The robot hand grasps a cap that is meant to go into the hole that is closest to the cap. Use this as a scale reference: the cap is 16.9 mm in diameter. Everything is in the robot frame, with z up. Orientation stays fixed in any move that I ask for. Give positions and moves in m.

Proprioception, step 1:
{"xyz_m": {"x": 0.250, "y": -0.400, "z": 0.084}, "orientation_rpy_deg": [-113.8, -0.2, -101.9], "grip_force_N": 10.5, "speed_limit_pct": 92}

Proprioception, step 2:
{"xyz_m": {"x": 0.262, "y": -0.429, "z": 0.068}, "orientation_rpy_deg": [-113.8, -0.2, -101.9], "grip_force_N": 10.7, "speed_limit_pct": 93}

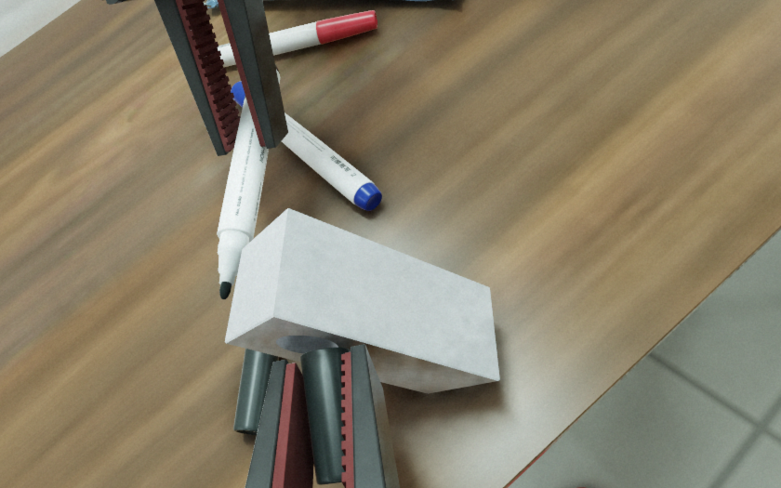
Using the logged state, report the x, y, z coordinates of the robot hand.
{"x": 0.262, "y": -0.429, "z": 0.068}
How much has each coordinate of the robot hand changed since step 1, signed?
{"x": 0.012, "y": -0.029, "z": -0.016}
